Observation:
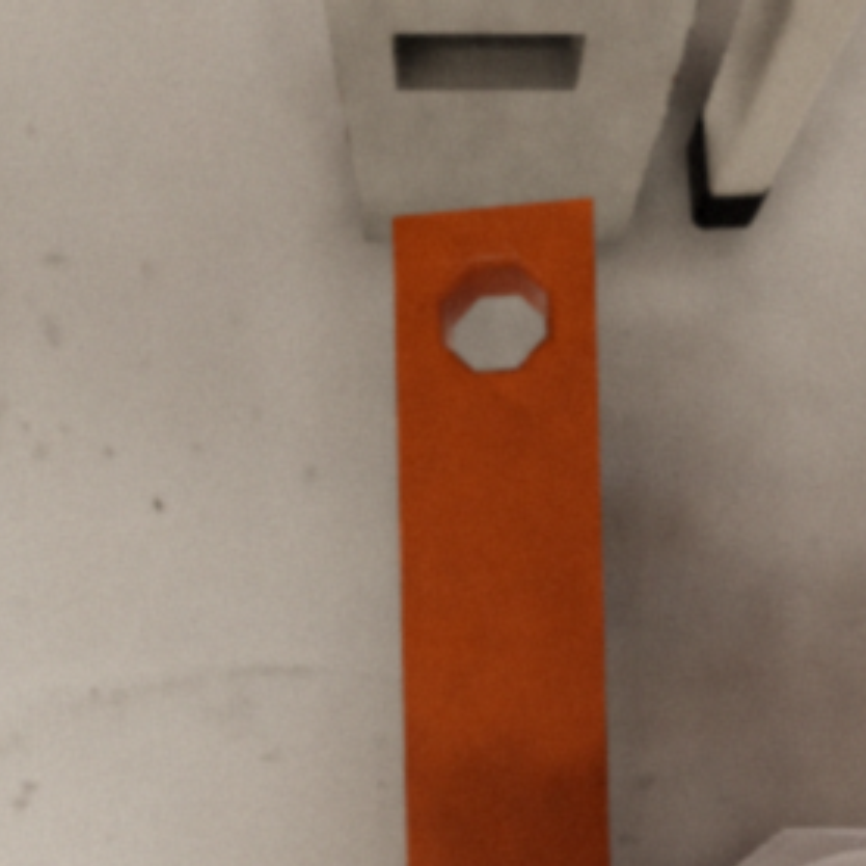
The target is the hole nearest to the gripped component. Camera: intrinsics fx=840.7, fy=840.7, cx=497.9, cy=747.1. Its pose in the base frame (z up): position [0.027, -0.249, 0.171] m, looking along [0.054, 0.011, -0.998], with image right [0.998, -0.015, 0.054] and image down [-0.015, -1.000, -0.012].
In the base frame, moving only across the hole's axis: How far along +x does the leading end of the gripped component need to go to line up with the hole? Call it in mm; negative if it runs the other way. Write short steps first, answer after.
Move right ≈ -0.1 mm, along [1.00, 0.02, 0.07]
Move to the far side ≈ 9.5 mm, along [0.07, 0.00, -1.00]
x: -0.1 × 1.0 + 9.5 × 0.07 = 0.6 mm
Answer: 0.6

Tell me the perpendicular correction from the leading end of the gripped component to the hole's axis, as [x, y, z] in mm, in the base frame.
[0.6, 0.0, -9.5]

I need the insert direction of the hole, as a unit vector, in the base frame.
[-0.02, 1.00, 0.00]

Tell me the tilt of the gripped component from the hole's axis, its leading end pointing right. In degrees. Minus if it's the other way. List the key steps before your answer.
Leading end at [495, 226]
50 mm back along its center line: [504, 632]
If it were straight, that would be at [511, 632]
The difference has a component of 6.6 px left
At about 8.19 px/mm, that's 6.6 / 8.19 = 0.8 mm
Its back end leans asin(0.8 / 50) = 1° that way, so its leading end points right
Answer: 1

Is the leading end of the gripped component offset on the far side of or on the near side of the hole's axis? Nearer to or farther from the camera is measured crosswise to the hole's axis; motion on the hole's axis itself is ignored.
Near side

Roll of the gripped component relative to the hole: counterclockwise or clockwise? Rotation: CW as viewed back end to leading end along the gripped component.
Counterclockwise

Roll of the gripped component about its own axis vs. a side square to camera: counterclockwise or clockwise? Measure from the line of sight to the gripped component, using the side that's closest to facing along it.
Counterclockwise

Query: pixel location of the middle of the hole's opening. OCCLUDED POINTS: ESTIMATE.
[488, 63]

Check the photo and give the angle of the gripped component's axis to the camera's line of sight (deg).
57 degrees

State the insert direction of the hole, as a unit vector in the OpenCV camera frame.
[-0.04, -1.00, 0.01]
